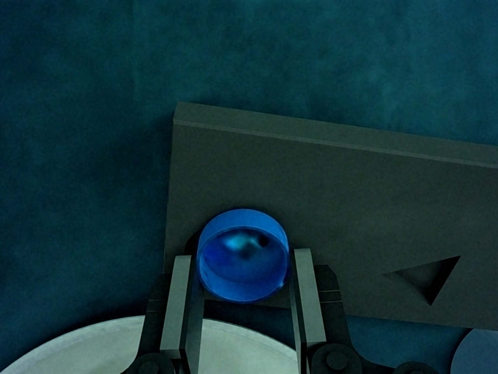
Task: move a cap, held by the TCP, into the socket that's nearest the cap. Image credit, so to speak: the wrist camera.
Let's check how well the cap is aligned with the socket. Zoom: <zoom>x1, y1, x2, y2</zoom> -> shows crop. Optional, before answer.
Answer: <zoom>120, 100, 340, 320</zoom>
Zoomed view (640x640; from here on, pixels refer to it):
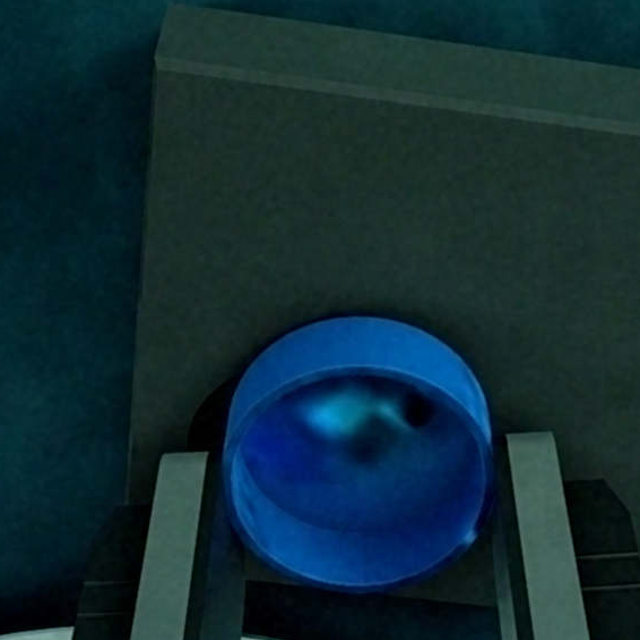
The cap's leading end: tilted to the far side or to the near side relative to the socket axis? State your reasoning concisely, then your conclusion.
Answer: Leading end at [358, 429]
10 mm back along its center line: [358, 480]
If it were straight, that would be at [356, 494]
The difference has a component of 12.7 px to the near side
At about 6.3 px/mm, that's 12.7 / 6.3 = 2.0 mm
Its tail end leans asin(2.0 / 10) = 12° that way, so its leading end points to the far side
So: far side
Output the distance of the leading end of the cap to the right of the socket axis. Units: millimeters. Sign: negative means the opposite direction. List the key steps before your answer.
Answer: Leading end at [358, 429], socket at [320, 456]
Gap along the axis ≈ 5.2 mm
Pushed straight in, it lands at [359, 398]
Its miss has a component of 36.4 px right
Scale that way ≈ 8.3 px/mm
Offset = 36.4 / 8.3 = 4.4 mm
So: 4.4
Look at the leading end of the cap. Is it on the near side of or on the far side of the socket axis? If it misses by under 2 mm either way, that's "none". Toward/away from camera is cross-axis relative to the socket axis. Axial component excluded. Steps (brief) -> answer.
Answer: Leading end at [358, 429], socket at [320, 456]
Gap along the axis ≈ 5.2 mm
Pushed straight in, it lands at [359, 398]
Its miss has a component of 59.8 px to the near side
Scale that way ≈ 5.93 px/mm
Offset = 59.8 / 5.93 = 10.1 mm
So: near side
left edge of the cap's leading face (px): [228, 424]
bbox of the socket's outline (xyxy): [186, 357, 453, 544]
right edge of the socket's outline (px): [453, 462]
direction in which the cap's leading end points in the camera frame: [-0.01, -0.44, 0.90]
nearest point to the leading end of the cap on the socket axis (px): [318, 488]
